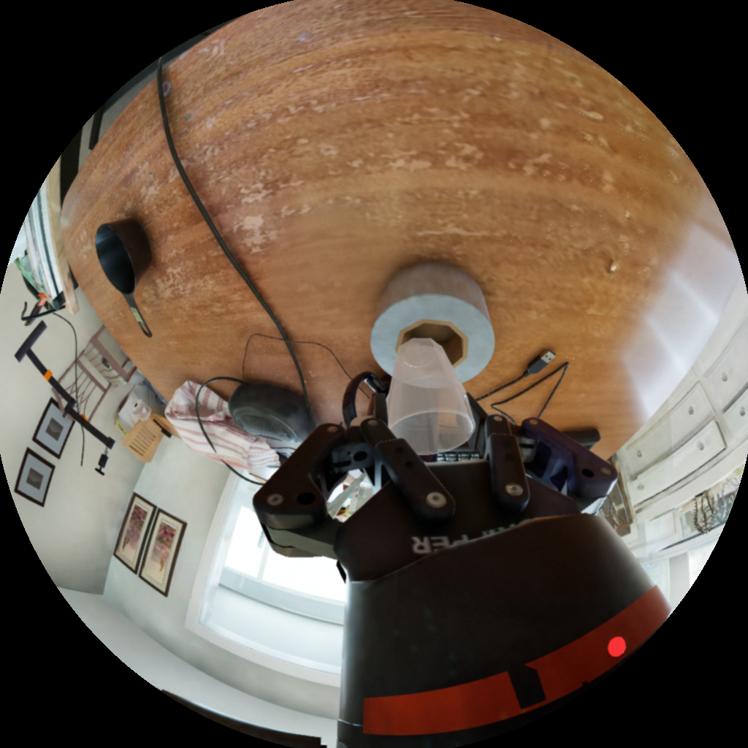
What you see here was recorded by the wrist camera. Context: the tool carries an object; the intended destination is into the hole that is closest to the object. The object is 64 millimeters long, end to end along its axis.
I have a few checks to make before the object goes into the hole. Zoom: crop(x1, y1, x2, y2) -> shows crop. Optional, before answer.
crop(350, 310, 550, 510)
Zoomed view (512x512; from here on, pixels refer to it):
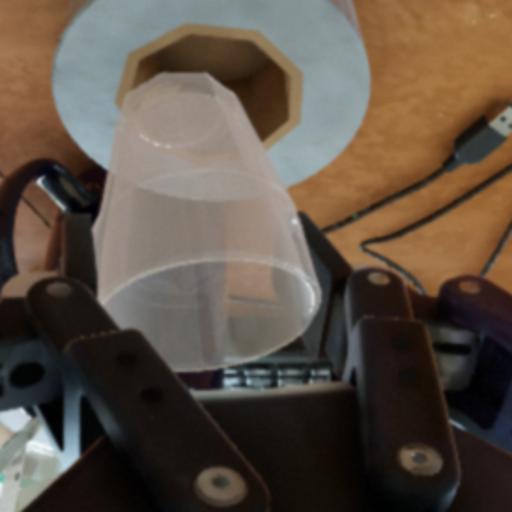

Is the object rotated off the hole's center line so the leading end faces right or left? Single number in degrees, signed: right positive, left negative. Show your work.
Leading end at [177, 115]
50 mm back along its center line: [200, 269]
If it were straight, that would be at [164, 270]
The difference has a component of 35.1 px right
At about 4.41 px/mm, that's 35.1 / 4.41 = 8.0 mm
Its back end leans asin(8.0 / 50) = 9° that way, so its leading end points left
So: -9

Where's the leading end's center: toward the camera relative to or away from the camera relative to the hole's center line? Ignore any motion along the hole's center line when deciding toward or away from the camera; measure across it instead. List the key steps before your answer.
Leading end at [177, 115], hole at [210, 100]
Gap along the axis ≈ 8.7 mm
Pushed straight in, it lands at [179, 94]
Its miss has a component of 4.2 px toward the camera
Scale that way ≈ 2.6 px/mm
Offset = 4.2 / 2.6 = 1.6 mm
So: Toward

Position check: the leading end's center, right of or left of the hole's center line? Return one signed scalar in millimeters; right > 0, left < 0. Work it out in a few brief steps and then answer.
Leading end at [177, 115], hole at [210, 100]
Gap along the axis ≈ 8.7 mm
Pushed straight in, it lands at [179, 94]
Its miss has a component of 31.4 px left
Scale that way ≈ 3.52 px/mm
Offset = 31.4 / 3.52 = 8.9 mm
So: -8.9
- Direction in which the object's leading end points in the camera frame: [0.01, -0.74, 0.67]
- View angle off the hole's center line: 43°
